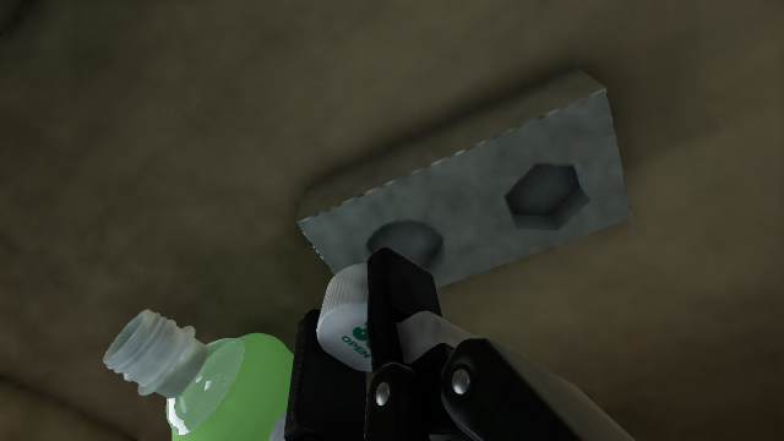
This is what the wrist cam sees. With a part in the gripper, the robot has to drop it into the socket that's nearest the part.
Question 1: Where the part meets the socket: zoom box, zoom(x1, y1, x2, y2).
zoom(260, 160, 500, 400)
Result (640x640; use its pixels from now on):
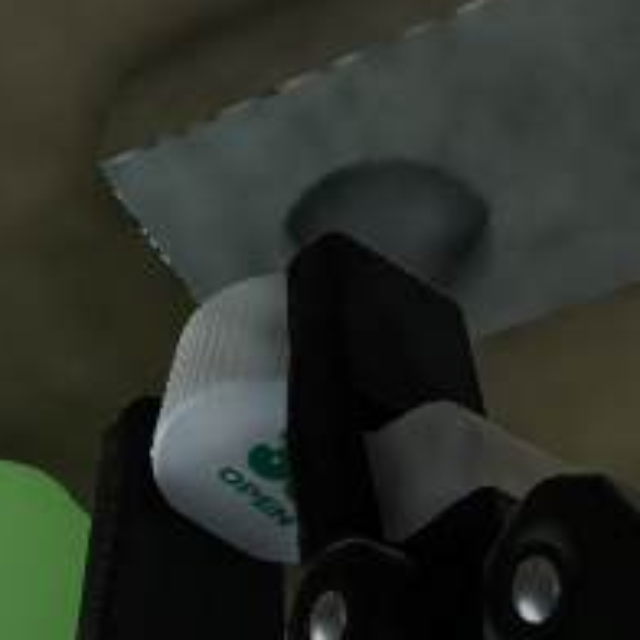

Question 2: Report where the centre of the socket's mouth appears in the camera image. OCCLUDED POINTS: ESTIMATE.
(389, 248)

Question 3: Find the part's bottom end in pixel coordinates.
(305, 371)

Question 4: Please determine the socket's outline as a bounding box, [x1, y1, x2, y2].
[280, 157, 498, 329]

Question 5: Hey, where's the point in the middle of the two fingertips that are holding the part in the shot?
(280, 364)

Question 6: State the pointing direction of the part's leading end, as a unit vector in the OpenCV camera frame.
[0.07, -0.56, 0.82]

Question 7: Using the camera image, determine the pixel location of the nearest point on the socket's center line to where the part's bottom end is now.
(401, 415)

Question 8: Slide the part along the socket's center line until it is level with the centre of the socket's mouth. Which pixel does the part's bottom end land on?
(309, 206)

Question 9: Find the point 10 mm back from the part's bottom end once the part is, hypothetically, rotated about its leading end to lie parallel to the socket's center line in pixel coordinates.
(304, 436)

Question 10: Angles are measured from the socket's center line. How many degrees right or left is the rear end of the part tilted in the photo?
5° left.

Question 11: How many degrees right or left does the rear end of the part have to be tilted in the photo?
5° right.

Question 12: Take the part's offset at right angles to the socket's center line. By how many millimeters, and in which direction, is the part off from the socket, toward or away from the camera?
8 mm toward the camera

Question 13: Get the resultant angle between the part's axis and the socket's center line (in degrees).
5
